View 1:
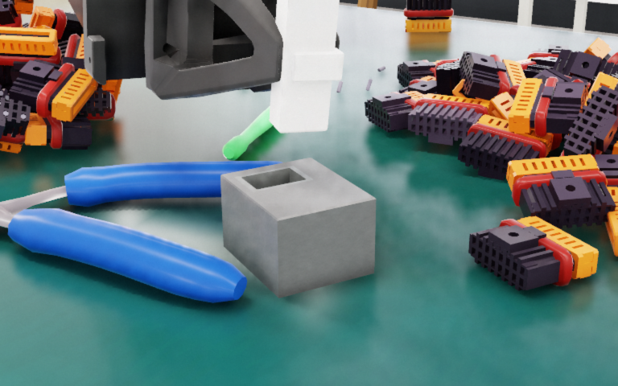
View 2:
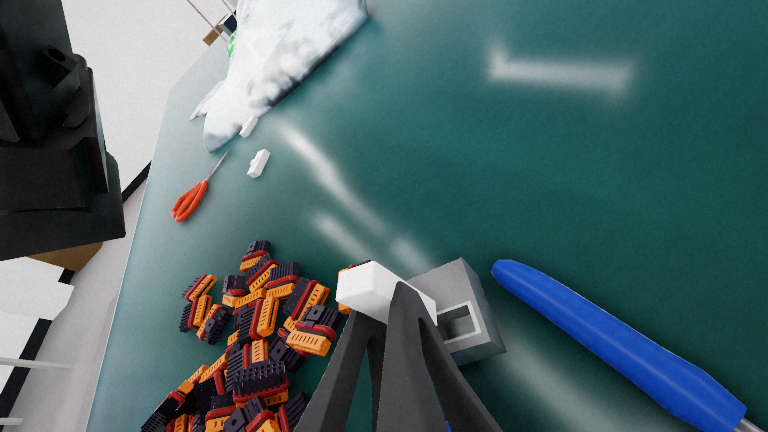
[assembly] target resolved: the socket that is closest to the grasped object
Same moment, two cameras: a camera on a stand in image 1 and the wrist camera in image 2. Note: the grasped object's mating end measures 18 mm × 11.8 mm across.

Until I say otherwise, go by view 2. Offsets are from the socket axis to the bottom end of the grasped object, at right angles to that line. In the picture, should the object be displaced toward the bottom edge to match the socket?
No

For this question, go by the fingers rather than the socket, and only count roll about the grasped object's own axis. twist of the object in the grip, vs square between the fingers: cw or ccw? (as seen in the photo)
cw

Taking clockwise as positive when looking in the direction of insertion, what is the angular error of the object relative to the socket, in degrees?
9°

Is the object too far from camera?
Yes

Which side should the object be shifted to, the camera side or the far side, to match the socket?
The camera side, 7 mm.

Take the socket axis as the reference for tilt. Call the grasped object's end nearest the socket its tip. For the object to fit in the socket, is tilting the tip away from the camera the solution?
Yes

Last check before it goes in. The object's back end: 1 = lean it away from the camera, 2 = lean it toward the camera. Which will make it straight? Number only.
2

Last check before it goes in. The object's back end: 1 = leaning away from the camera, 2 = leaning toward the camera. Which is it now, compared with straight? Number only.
1
